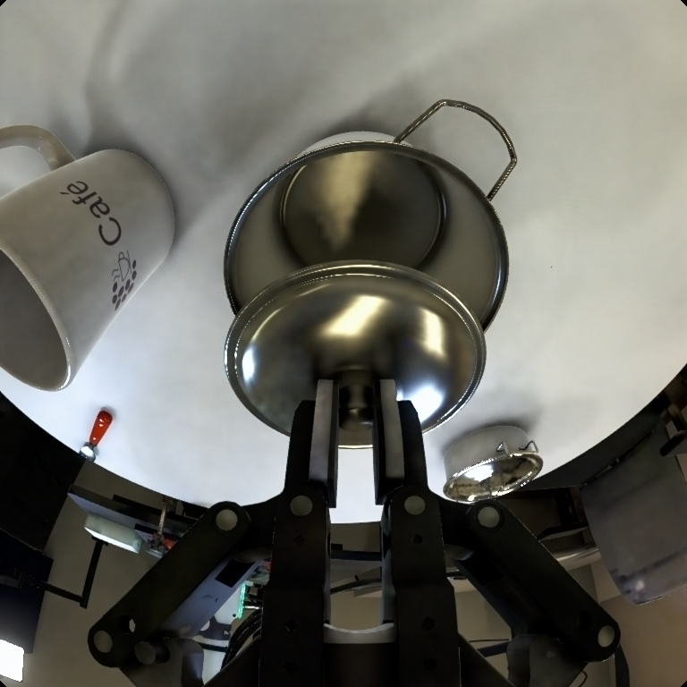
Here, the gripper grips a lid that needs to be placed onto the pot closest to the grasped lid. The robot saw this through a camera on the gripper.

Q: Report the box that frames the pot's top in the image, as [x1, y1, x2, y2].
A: [223, 140, 510, 389]
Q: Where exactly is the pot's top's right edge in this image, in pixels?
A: (507, 289)
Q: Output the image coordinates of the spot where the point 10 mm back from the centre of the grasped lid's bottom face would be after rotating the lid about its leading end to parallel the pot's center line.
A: (355, 401)
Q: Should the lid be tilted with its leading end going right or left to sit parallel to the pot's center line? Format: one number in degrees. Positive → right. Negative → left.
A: 1
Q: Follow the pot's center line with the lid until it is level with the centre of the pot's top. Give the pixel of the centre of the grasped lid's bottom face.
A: (355, 363)
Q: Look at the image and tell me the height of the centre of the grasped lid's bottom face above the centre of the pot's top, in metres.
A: 0.0084 m
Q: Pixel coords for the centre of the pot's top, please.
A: (368, 291)
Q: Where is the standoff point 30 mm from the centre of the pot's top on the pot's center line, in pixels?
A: (373, 356)
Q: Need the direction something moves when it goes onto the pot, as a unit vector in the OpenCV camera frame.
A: [0.02, -0.66, 0.75]
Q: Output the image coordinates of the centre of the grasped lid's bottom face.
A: (355, 380)
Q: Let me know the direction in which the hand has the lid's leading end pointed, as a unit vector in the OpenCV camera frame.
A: [0.01, -0.66, 0.75]
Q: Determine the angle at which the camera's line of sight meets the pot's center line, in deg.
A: 33°
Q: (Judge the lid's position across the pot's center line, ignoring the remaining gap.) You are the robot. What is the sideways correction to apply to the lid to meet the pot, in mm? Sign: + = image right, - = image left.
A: +5.5 mm
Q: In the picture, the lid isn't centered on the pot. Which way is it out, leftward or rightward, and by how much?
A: Leftward, 5.5 mm
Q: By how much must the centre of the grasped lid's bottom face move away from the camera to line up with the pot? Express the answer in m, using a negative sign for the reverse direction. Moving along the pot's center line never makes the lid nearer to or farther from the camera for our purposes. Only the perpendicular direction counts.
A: -0.0323
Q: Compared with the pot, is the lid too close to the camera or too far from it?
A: Too far
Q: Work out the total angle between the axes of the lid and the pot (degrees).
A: 1°
